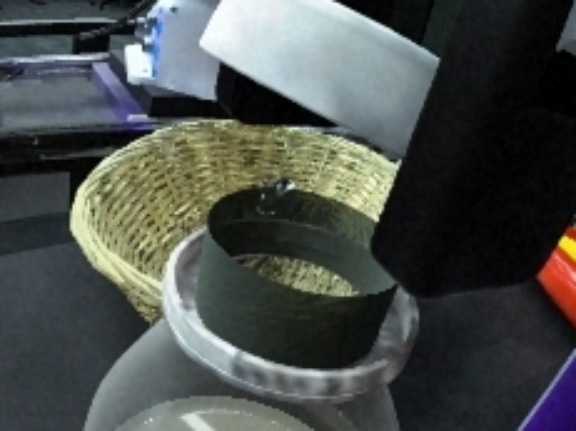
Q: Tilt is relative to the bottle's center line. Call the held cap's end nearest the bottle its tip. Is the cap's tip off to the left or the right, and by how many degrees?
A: The left, 12°

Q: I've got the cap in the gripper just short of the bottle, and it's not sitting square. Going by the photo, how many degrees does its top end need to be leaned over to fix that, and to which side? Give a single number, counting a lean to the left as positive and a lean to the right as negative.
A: 12°

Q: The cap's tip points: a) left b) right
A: a

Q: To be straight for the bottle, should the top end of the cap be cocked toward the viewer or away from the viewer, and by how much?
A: Toward the viewer, 10°

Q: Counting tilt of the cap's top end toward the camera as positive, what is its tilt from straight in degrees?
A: -10°

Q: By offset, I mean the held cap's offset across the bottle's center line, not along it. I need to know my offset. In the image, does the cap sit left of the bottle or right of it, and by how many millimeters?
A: Left of it, 1 mm

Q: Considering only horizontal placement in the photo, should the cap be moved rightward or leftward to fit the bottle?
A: It should be moved rightward.

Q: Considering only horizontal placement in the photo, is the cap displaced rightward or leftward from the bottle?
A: It's displaced leftward.
